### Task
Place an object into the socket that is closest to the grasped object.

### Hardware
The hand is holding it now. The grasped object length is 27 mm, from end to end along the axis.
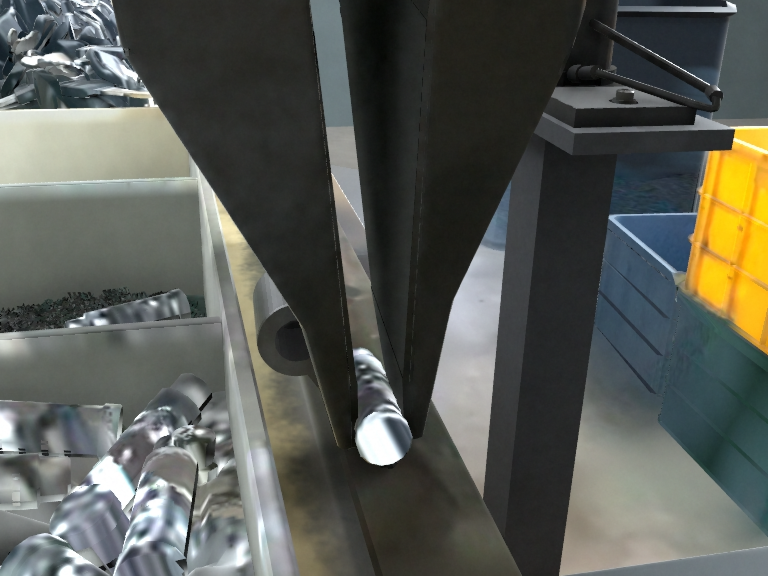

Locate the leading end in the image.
[357, 361]
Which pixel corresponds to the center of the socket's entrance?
[298, 340]
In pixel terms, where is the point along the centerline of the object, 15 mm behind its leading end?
[371, 403]
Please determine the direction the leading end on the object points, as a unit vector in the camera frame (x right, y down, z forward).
[-0.19, -0.38, 0.90]
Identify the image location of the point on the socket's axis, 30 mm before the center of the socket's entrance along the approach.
[315, 429]
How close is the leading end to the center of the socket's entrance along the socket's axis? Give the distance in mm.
4.6 mm
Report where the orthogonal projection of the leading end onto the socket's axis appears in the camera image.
[300, 352]
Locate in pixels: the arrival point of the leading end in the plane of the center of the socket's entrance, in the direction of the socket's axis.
[353, 350]
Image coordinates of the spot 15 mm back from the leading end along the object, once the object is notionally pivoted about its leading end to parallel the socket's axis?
[371, 404]
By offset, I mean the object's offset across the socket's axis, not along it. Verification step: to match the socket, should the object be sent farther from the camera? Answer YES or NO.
NO
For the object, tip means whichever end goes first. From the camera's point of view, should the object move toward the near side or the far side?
Toward the near side.
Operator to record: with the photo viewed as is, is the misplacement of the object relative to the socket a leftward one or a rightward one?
Rightward
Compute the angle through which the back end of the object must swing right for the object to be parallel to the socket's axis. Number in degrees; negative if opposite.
-1
